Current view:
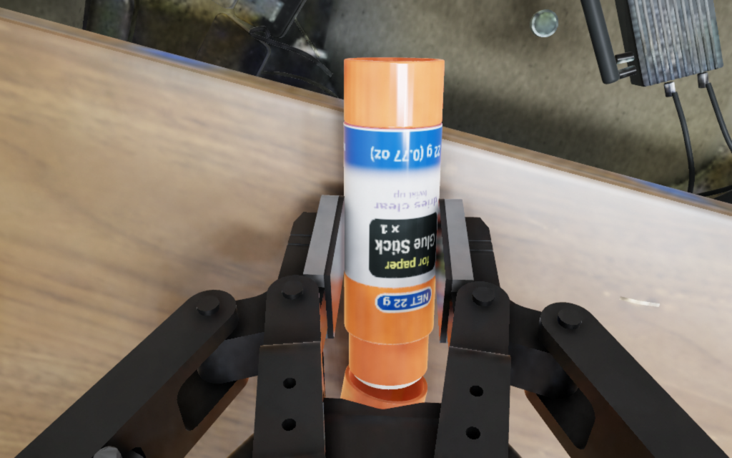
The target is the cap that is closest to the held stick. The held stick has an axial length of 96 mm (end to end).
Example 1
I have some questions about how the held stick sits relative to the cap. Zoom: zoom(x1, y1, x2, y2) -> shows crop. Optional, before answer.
zoom(160, 28, 590, 458)
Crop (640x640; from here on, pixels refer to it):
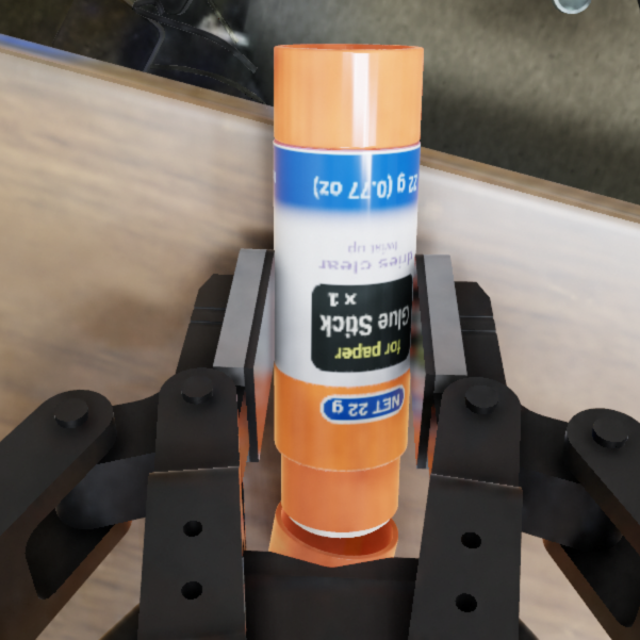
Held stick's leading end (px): [339, 510]
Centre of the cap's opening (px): [337, 521]
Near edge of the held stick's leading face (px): [333, 540]
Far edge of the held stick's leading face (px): [344, 484]
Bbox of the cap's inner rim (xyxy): [280, 491, 393, 555]
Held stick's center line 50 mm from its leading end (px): [343, 286]
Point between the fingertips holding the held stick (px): [343, 309]
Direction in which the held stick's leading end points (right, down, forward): [-0.01, 0.95, 0.30]
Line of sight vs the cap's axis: 59.1°
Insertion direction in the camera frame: [-0.17, 0.94, 0.31]
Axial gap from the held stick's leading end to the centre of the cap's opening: 4.9 mm
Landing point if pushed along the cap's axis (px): [335, 530]

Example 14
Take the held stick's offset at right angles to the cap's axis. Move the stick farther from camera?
Yes

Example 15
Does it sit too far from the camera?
No.

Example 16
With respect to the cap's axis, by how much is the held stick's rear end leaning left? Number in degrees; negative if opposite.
+9.5

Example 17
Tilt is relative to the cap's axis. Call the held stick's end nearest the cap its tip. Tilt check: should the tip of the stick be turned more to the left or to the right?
left
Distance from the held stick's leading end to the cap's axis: 3.8 mm
